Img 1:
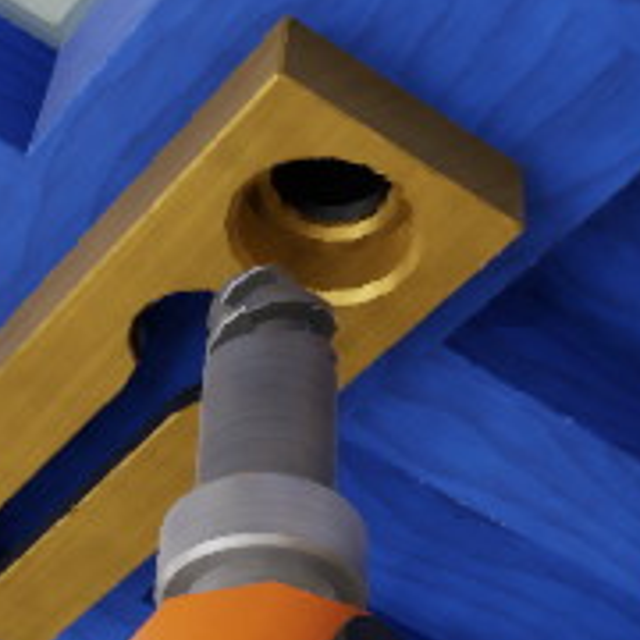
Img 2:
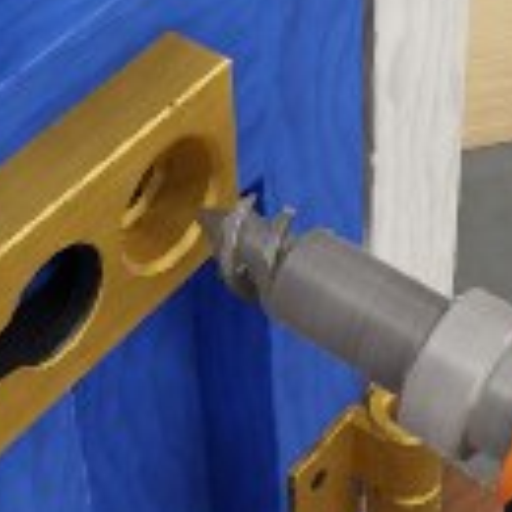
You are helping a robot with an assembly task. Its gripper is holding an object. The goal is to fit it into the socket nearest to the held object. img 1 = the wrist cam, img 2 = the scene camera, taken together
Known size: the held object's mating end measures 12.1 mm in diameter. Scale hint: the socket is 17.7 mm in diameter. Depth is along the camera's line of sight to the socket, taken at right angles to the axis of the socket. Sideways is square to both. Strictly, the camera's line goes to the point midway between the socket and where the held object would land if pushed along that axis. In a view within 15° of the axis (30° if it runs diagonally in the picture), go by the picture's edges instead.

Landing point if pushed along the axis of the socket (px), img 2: [157, 190]
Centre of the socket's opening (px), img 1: [325, 230]
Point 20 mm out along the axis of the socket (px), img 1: [308, 379]
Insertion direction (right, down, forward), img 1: [0.05, -0.66, 0.75]
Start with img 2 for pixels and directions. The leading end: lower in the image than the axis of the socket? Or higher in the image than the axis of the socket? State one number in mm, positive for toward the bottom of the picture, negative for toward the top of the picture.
-0.6
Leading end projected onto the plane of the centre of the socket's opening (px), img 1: [281, 223]
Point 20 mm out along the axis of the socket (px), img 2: [305, 280]
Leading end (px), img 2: [199, 214]
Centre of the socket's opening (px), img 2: [170, 203]
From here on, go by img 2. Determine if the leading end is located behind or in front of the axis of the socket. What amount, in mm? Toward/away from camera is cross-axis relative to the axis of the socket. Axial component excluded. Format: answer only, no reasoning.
4.3 mm in front
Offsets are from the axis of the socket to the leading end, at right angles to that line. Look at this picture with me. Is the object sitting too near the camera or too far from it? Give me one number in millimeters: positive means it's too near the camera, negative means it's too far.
+4.3 mm
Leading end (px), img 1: [275, 268]
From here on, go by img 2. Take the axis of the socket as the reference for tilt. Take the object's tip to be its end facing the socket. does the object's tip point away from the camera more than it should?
no
